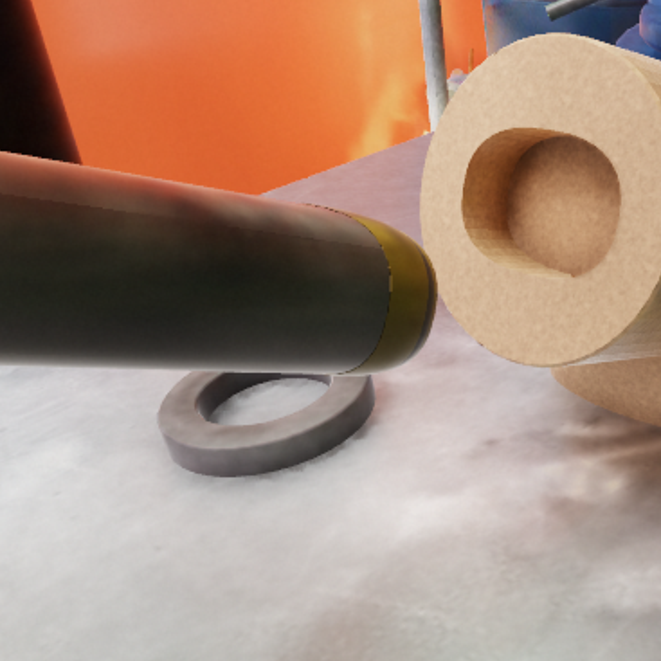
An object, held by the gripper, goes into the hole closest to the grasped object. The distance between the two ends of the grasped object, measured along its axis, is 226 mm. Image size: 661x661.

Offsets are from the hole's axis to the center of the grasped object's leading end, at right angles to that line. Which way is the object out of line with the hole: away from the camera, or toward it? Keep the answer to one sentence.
It is out of line away from the camera.

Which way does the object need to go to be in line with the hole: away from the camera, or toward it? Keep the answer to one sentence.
It needs to go toward the camera.
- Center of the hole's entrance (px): x=536, y=202

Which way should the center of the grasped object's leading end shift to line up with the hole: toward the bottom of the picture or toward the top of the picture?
Up

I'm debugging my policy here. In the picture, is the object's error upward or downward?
Downward
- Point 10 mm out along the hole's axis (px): x=495, y=198
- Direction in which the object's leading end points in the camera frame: [0.58, 0.04, 0.81]

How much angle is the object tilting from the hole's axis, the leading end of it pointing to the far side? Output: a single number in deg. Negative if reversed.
2

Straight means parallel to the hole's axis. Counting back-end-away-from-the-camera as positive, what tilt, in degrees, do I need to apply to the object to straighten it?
2 degrees
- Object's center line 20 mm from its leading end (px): x=251, y=281

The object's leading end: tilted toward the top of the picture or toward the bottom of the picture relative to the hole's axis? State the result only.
Down

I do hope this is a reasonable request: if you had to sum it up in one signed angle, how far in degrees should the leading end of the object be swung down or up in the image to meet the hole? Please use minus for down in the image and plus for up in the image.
+5°
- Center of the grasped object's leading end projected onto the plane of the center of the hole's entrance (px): x=512, y=291
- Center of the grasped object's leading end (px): x=369, y=293
